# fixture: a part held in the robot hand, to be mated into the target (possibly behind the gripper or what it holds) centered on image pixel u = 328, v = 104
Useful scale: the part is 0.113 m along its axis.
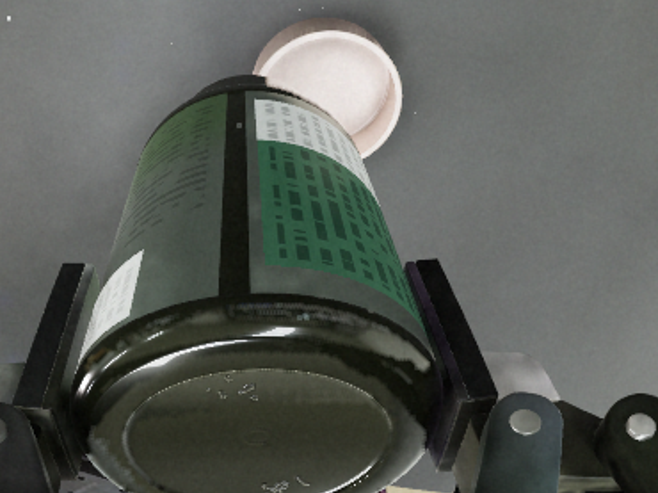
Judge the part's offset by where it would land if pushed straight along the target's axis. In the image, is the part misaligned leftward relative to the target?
Yes
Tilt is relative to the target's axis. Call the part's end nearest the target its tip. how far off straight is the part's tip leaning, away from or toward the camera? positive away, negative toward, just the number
+2°
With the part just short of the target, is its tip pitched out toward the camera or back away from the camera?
Back away from the camera
